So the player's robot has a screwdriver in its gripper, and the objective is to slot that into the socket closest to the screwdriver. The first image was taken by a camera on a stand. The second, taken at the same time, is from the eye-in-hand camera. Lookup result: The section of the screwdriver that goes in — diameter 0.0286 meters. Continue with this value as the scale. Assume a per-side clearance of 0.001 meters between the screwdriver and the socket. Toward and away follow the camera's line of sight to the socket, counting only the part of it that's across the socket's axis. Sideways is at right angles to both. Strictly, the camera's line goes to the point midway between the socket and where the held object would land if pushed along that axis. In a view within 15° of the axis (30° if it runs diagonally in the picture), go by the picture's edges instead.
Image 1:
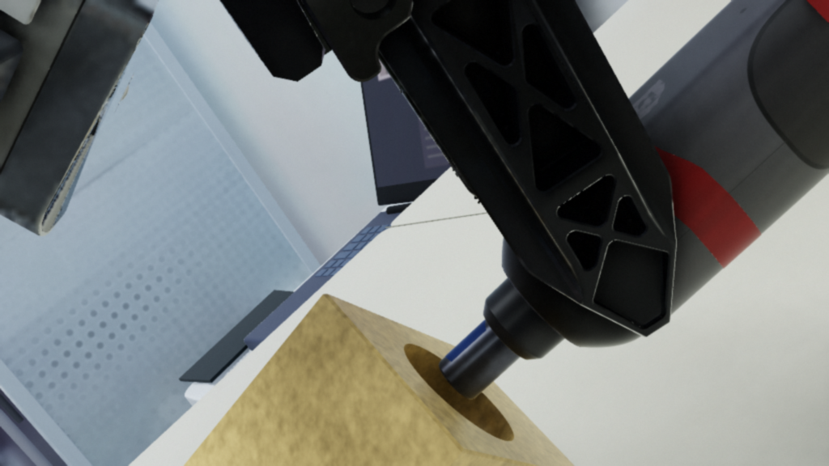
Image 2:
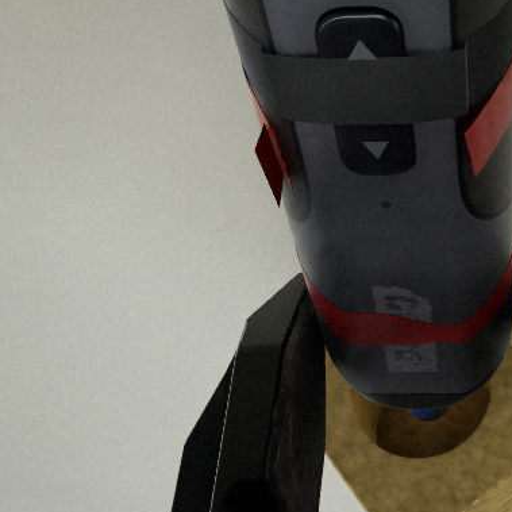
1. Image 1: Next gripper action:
Swing the screwdriver's tail end 7.2 degrees left and 3.7 degrees away from the camera, pivoting on its leading end. Move the screwdriver 1.9 mm right and 3.1 mm away from the camera. Then guide it straight in.
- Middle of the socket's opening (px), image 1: [459, 391]
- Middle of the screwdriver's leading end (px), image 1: [455, 381]
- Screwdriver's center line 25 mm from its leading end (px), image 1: [543, 301]
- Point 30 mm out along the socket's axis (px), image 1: [550, 283]
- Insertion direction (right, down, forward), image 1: [-0.63, 0.77, 0.12]
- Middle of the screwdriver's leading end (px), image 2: [427, 398]
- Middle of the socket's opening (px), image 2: [419, 388]
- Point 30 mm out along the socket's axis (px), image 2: [392, 331]
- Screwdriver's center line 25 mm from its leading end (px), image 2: [421, 341]
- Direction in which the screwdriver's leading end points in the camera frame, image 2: [0.05, 0.58, 0.82]
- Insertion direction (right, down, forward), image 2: [0.16, 0.50, 0.85]
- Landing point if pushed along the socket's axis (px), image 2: [429, 401]
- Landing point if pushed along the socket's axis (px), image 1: [450, 387]

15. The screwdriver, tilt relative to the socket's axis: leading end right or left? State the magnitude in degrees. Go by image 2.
7.9 degrees left

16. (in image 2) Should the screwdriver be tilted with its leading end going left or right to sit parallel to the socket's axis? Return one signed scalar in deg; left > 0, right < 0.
-7.9
